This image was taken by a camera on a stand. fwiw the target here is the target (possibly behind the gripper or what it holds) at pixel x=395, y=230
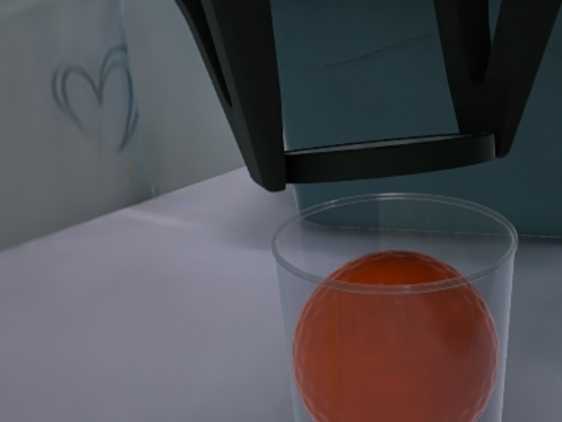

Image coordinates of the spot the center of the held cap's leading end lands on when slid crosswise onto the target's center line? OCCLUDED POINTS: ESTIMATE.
(394, 191)
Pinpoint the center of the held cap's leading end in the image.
(381, 167)
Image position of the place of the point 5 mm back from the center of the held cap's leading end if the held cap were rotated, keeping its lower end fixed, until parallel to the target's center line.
(380, 143)
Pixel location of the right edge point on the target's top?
(516, 228)
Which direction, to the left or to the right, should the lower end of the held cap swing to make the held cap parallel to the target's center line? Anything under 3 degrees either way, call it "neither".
left
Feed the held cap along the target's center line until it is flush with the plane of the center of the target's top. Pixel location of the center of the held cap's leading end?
(382, 203)
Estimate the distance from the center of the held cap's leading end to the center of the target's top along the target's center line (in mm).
7.7 mm
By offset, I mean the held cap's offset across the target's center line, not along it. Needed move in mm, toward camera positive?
16.0 mm
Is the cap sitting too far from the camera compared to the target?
Yes
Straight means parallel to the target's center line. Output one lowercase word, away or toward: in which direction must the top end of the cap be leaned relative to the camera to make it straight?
toward
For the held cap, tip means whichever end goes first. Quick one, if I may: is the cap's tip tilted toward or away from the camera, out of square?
Toward
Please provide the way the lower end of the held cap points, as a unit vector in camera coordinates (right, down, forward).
[0.10, 0.96, 0.26]
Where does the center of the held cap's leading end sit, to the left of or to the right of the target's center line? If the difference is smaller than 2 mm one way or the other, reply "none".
left
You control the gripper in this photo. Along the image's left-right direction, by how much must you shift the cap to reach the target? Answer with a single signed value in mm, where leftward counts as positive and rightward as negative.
-2.4 mm
